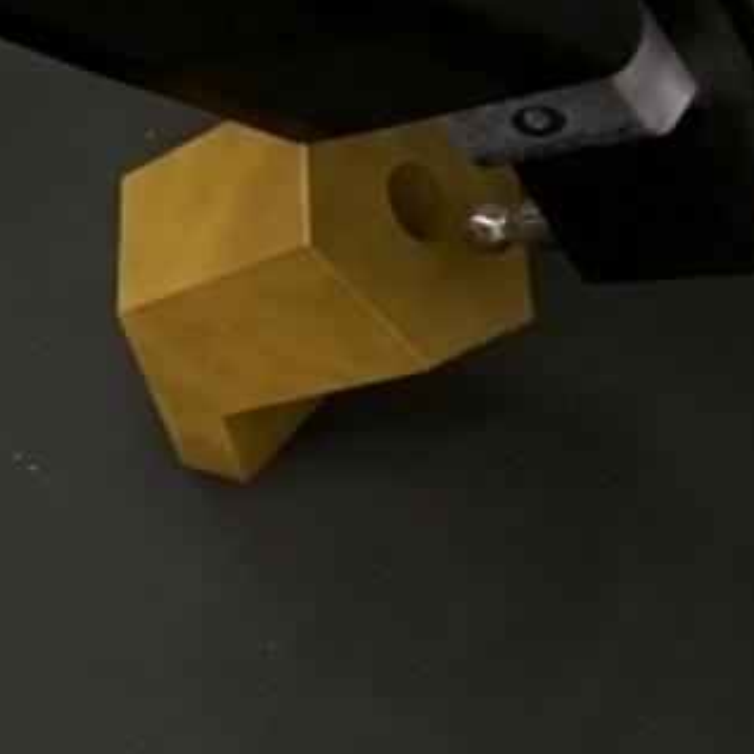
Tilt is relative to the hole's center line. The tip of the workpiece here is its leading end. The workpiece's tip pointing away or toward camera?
toward
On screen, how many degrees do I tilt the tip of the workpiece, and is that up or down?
12°, down
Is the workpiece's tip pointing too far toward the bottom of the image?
No
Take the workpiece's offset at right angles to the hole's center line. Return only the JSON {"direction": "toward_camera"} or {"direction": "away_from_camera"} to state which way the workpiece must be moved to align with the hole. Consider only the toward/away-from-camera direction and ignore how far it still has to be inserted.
{"direction": "toward_camera"}
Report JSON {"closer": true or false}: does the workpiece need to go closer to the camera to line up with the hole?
{"closer": true}
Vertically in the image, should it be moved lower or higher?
Higher
